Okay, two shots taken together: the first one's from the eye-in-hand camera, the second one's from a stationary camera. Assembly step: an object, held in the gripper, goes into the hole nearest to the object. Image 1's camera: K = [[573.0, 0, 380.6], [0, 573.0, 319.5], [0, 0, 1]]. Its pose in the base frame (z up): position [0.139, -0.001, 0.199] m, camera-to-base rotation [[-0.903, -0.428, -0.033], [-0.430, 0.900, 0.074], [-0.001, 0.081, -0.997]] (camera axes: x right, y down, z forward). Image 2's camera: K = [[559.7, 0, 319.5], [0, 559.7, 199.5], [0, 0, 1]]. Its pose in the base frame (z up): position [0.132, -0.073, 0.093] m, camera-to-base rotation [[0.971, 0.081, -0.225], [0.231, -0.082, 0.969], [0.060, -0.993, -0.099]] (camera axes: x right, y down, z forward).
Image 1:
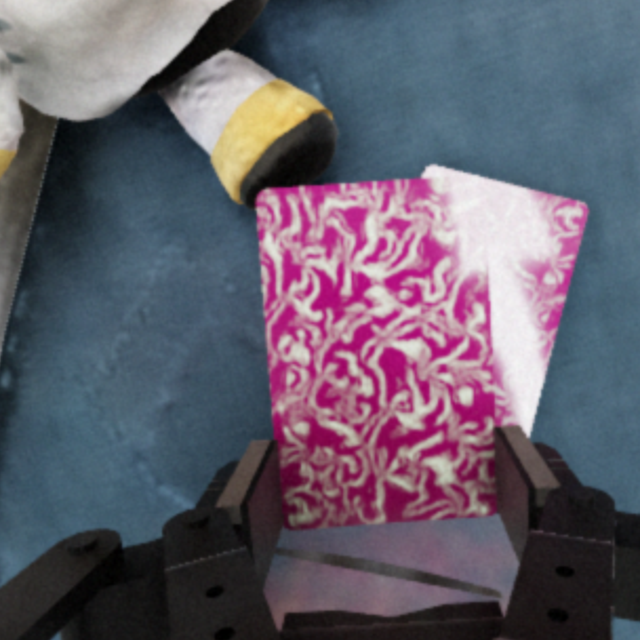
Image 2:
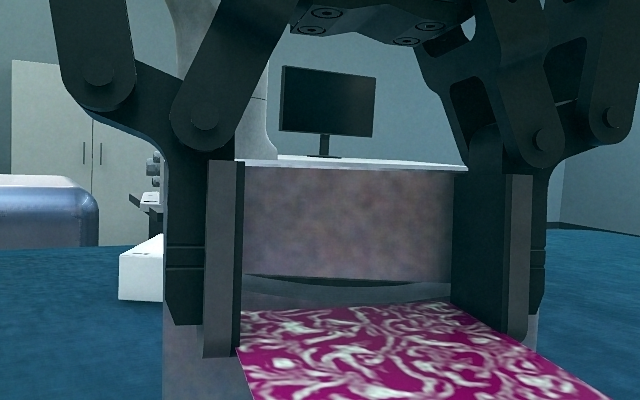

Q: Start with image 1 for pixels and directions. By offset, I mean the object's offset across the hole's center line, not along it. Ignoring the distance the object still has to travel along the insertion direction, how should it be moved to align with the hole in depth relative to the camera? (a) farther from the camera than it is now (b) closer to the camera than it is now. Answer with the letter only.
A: b
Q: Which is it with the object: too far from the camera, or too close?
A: Too far from the camera, 1 mm.
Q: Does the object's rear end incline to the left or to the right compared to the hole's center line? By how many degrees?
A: 15 degrees left
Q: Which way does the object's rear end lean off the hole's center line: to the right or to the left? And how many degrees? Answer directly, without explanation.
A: 15 degrees left
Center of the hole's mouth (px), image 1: (382, 568)
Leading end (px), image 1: (391, 523)
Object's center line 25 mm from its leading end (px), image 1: (385, 429)
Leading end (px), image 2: (341, 306)
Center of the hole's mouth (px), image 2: (338, 290)
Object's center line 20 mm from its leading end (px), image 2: (371, 335)
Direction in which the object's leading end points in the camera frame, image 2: [-0.27, -0.11, 0.96]
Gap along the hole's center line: 12 mm
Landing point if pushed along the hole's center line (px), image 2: (339, 293)
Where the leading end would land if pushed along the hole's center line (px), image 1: (381, 566)
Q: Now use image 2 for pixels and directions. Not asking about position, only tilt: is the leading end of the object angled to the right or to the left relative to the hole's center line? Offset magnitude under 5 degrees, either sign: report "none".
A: Left
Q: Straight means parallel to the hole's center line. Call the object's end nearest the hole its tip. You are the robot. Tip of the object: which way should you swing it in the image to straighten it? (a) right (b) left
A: a
